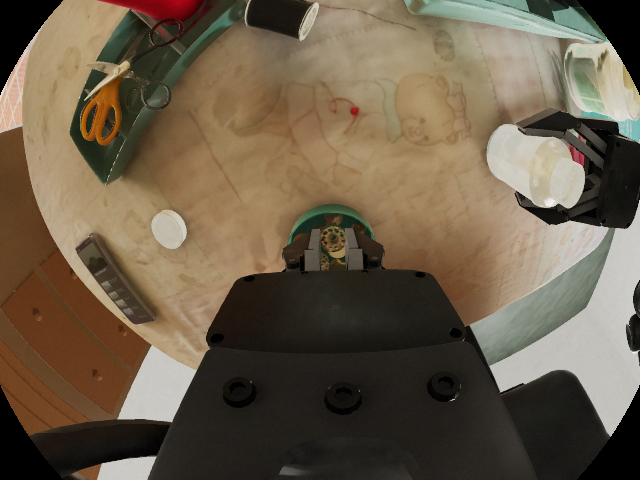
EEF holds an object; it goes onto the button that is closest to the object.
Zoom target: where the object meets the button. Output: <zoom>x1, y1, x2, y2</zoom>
<zoom>280, 170, 380, 270</zoom>
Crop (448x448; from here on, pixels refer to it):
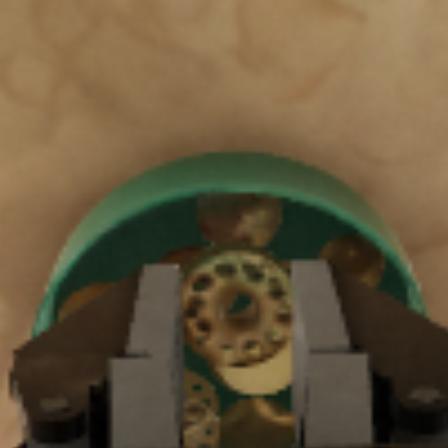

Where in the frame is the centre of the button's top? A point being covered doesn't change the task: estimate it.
(238, 216)

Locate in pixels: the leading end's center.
(234, 296)

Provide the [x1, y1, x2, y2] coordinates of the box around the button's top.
[196, 176, 282, 254]

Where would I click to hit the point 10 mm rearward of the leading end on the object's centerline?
(235, 310)

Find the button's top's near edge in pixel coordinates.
(235, 176)

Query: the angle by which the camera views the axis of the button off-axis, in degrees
25.6°

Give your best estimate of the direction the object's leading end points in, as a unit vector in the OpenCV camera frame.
[0.04, -0.26, 0.96]

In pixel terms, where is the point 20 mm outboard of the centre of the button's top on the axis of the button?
(242, 262)

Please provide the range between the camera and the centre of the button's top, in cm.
22.3 cm

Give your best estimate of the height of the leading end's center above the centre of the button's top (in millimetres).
33.9 mm

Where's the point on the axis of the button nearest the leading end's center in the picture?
(246, 298)

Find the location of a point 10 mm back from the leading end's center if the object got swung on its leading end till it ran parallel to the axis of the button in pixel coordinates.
(236, 325)

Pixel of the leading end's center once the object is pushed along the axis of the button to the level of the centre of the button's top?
(229, 214)

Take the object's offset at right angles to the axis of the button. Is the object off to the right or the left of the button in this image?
The left

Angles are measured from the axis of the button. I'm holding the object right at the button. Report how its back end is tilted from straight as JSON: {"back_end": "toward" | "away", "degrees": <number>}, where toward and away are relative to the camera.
{"back_end": "toward", "degrees": 15.4}
